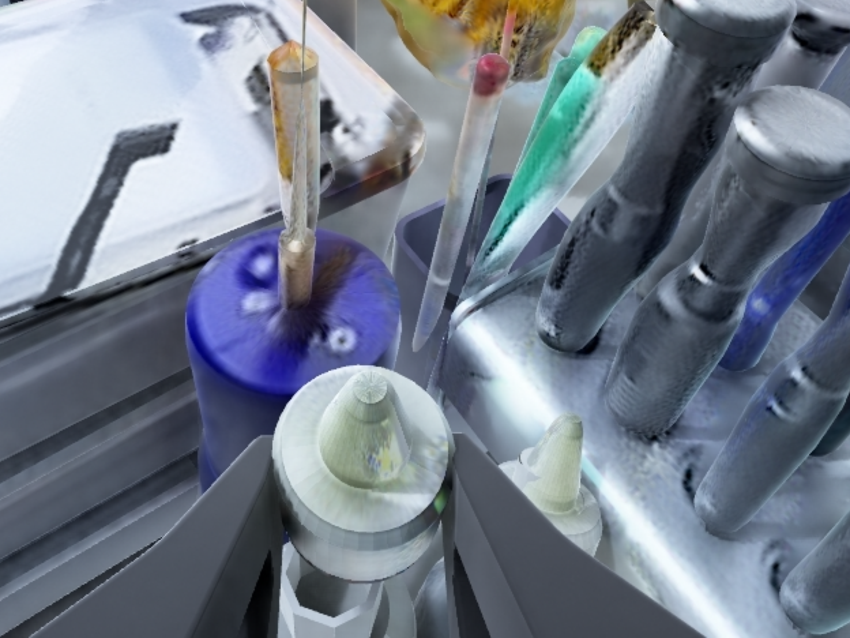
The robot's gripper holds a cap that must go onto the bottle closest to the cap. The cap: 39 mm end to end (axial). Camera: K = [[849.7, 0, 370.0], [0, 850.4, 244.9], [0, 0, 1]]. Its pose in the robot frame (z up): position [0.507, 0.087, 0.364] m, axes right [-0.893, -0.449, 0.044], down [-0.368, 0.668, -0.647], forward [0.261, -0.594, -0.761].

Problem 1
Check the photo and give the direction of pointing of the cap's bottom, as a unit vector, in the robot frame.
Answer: [0.03, -0.12, -0.99]
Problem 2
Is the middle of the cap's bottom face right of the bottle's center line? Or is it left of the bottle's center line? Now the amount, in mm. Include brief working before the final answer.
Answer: Bottom at (359, 499), bottle at (331, 570)
Gap along the axis ≈ 30.4 mm
Pushed straight on, it lands at (352, 576)
Its miss has a component of 22.1 px right
Scale that way ≈ 5.98 px/mm
Offset = 22.1 / 5.98 = 3.7 mm
=> Right, 3.7 mm
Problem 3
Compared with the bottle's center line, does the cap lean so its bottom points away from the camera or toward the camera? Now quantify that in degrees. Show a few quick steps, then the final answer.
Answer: Bottom at (359, 499)
30 mm back along its center line: (361, 416)
If it were straight, that would be at (368, 388)
The difference has a component of 28.1 px toward the camera
At about 7.91 px/mm, that's 28.1 / 7.91 = 3.6 mm
Its rear end leans asin(3.6 / 30) = 7° that way, so its bottom points away from the camera
=> Away, 7 degrees
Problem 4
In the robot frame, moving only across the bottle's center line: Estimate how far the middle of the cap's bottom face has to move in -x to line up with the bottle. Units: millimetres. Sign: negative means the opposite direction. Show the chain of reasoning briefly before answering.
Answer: Move right ≈ -3.7 mm, along [-0.91, -0.42, 0.00]
Move away from the camera ≈ 0.8 mm, along [0.42, -0.91, 0.00]
x: -3.7 × -0.91 + 0.8 × 0.42 = 3.7 mm
=> -3.7
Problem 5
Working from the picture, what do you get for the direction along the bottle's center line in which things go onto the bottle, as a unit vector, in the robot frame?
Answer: [0.00, 0.00, -1.00]
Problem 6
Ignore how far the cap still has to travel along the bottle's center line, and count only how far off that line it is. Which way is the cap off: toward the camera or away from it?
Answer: Toward the camera, 0.8 mm.
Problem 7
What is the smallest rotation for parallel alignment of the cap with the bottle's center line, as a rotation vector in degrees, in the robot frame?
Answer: [7, 2, 0]
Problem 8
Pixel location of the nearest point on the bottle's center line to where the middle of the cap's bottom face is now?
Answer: (333, 493)
